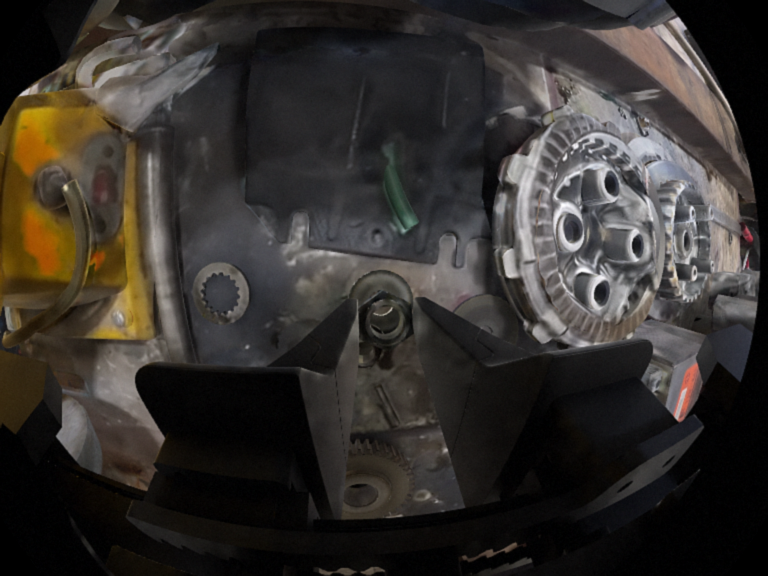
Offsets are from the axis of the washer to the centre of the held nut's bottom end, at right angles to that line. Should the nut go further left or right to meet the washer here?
right
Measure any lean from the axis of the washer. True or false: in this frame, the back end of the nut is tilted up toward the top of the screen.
True
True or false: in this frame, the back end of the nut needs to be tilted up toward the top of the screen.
False
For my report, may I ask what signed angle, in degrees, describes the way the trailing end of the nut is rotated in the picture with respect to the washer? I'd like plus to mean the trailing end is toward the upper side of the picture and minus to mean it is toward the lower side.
+5°
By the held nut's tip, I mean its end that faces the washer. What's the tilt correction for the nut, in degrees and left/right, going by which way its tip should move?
5° left
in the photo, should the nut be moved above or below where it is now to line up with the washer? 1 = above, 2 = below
1
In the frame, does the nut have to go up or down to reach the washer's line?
It has to go up in the frame.
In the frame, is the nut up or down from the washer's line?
It's down from the line in the frame.
